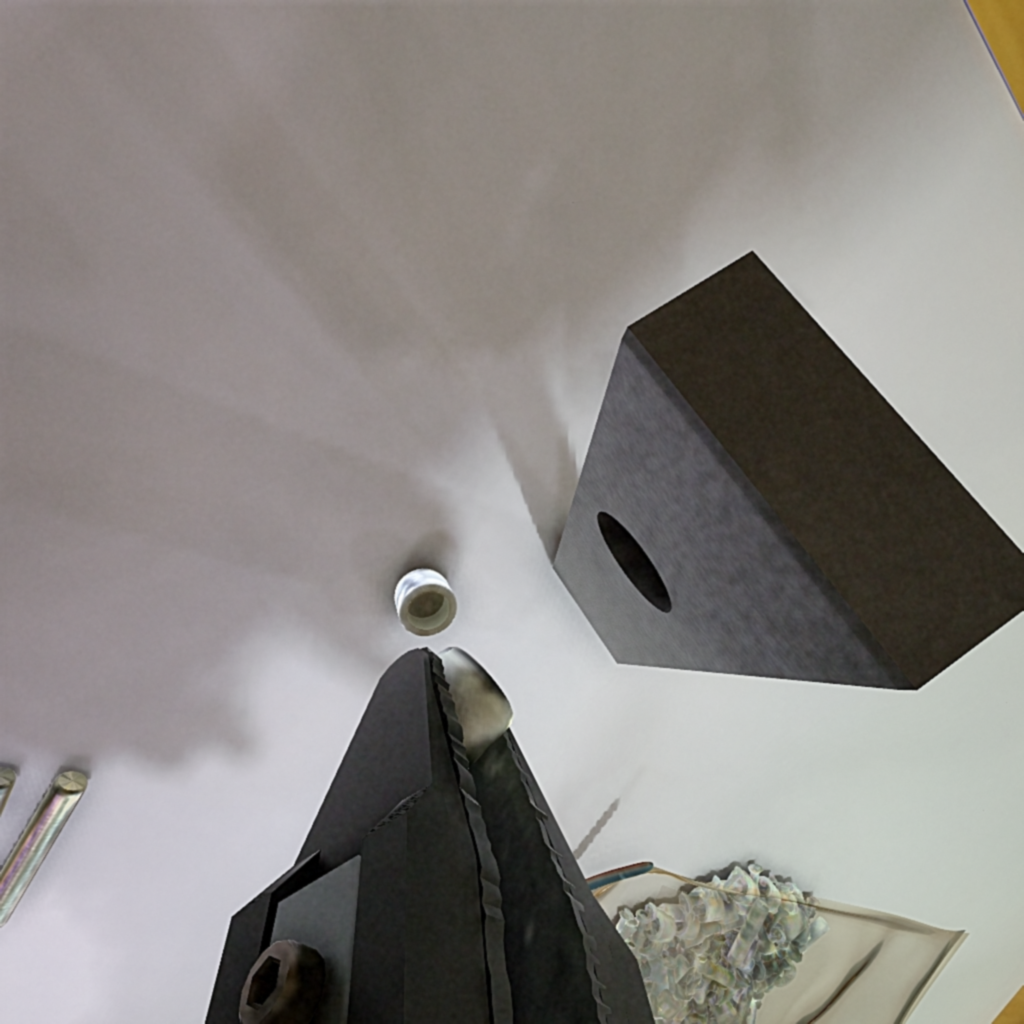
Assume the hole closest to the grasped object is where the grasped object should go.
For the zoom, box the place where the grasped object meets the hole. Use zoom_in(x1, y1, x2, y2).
zoom_in(360, 470, 740, 850)
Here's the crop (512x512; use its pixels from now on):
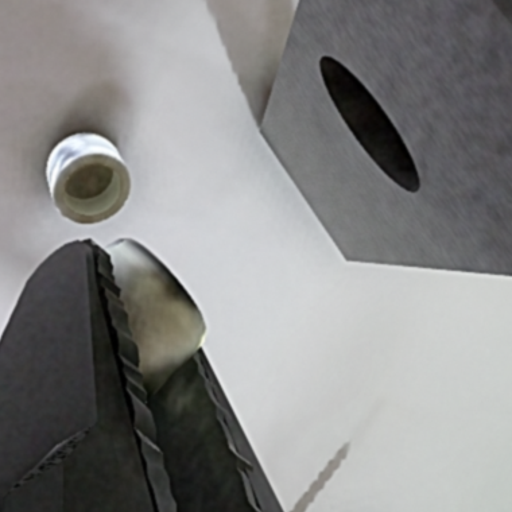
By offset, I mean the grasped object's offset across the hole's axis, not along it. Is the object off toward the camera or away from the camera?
away from the camera
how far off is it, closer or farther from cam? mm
farther, 6 mm
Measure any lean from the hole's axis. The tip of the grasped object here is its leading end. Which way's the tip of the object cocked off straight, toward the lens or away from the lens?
Away
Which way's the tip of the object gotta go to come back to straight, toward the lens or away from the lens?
Toward
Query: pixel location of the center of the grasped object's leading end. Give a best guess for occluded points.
(169, 280)
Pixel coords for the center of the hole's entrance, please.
(367, 124)
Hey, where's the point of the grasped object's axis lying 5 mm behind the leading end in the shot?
(134, 312)
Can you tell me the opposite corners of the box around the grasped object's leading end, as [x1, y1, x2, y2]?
[127, 230, 213, 332]
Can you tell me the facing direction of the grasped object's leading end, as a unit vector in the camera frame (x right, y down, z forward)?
[0.73, -0.58, 0.36]
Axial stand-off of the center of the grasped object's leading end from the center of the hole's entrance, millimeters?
27 mm
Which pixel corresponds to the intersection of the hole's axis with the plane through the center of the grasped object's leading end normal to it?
(154, 266)
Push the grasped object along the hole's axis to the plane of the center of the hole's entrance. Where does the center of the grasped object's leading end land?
(367, 147)
